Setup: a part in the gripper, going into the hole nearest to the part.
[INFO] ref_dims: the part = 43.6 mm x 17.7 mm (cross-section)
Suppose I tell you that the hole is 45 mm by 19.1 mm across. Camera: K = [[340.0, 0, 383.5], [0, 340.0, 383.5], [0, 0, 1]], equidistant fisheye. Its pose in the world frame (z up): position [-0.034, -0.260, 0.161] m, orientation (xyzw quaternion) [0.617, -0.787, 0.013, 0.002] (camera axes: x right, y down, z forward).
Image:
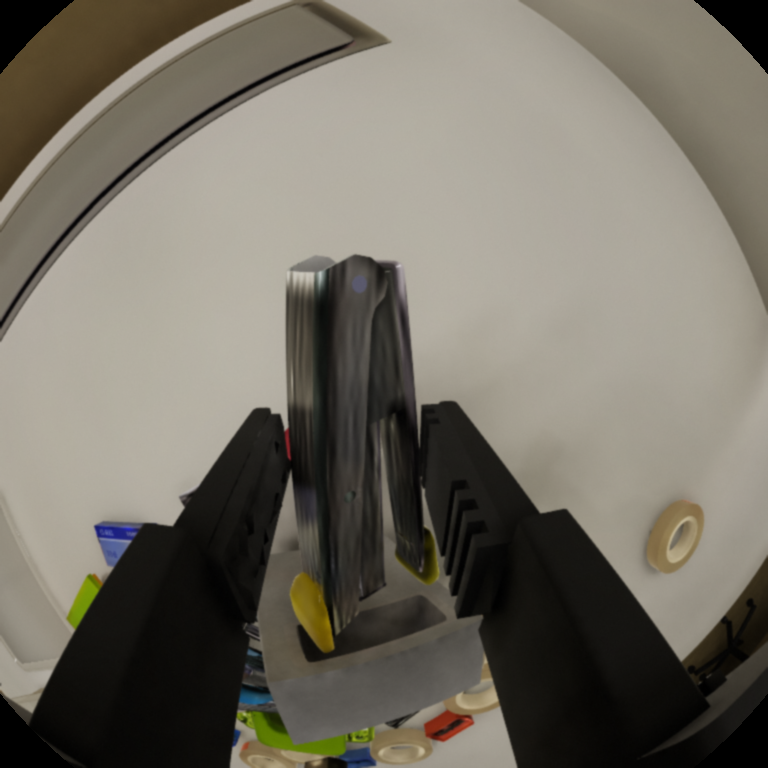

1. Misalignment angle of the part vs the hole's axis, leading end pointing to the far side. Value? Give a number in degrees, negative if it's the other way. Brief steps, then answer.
If it were straight, the part would be seen about 55° from end-on
It's seen about 31° from end-on
Its rear end leans 55 - 31 = 24° to the near side, so its leading end points to the far side
Answer: 24

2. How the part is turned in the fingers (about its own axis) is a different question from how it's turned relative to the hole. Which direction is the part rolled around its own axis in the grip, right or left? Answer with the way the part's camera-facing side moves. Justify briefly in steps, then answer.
Across its leading end, its midline runs from (306, 632) to (422, 564)
Square in the fingers, that would run from (298, 599) to (440, 592)
So it's rolled about 33° right
Answer: right

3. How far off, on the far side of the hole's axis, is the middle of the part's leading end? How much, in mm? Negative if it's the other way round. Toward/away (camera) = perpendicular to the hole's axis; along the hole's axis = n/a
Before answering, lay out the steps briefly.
Leading end at (369, 598), hole at (371, 627)
Gap along the axis ≈ 9.9 mm
Pushed straight in, it lands at (371, 622)
Its miss has a component of 4.7 px to the far side
Scale that way ≈ 1.89 px/mm
Offset = 4.7 / 1.89 = 2.5 mm
Answer: 2.5

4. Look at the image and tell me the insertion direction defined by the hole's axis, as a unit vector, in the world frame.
[-0.99, 0.17, 0.00]

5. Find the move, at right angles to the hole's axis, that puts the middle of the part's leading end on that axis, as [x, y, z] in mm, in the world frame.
[0.0, 0.0, 2.5]

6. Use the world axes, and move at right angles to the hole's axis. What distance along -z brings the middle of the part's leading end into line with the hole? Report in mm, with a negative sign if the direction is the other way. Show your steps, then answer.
Move right ≈ -0.2 mm, along [-0.17, -0.98, -0.08]
Move to the far side ≈ -2.5 mm, along [0.01, 0.08, -1.00]
z: -0.2 × -0.08 + -2.5 × -1.0 = 2.5 mm
Answer: -2.5

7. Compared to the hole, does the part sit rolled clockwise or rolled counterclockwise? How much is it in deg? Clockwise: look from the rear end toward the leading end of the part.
14 deg counterclockwise

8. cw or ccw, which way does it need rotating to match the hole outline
cw

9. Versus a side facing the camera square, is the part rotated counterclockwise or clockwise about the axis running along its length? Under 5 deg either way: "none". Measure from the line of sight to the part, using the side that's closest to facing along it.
counterclockwise
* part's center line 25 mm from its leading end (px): (364, 549)
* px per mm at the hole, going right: 3.3
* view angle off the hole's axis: 50 deg
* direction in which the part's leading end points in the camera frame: [0.02, 0.92, 0.39]
